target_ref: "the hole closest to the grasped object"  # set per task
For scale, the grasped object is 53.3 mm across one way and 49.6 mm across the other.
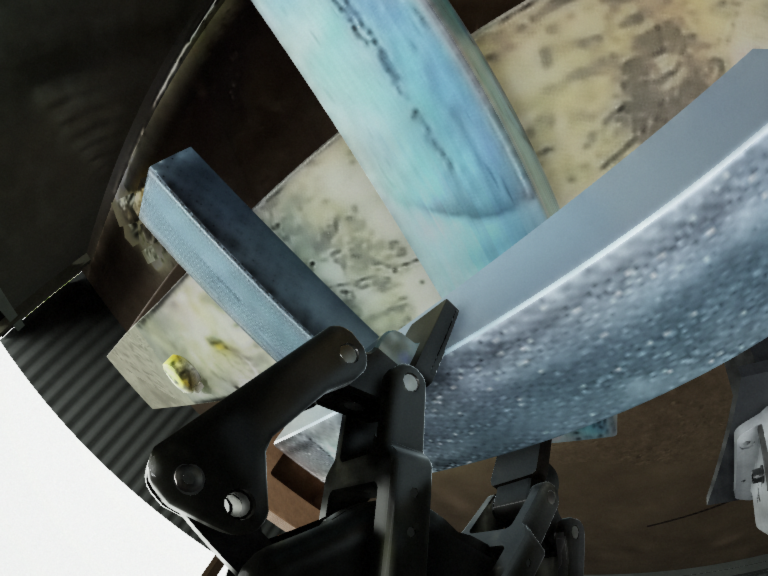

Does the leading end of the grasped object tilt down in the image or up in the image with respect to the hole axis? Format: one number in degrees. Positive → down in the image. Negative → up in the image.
5
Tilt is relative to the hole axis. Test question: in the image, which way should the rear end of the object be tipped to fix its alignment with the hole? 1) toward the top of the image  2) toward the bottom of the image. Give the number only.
2
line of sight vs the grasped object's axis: 28°
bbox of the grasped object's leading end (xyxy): [272, 390, 367, 492]
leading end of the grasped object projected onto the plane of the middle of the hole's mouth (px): (305, 443)
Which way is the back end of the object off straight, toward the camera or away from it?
Toward the camera, by 3°.
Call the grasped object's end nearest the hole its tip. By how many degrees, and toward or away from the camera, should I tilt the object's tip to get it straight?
3 degrees, toward the camera.
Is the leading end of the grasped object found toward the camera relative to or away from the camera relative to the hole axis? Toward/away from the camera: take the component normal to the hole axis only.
toward
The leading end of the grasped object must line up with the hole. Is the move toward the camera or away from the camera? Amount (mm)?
away, 5 mm
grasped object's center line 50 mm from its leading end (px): (361, 424)
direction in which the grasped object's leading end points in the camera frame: [-0.56, 0.50, 0.66]
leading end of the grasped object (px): (323, 440)
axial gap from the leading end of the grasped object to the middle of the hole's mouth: 26 mm
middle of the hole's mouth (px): (316, 468)
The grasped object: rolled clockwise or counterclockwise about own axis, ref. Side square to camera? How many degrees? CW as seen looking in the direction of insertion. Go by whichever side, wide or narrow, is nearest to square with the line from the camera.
counterclockwise, 32°
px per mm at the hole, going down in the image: 1.3
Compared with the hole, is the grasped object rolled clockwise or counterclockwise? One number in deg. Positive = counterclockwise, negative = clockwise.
-1
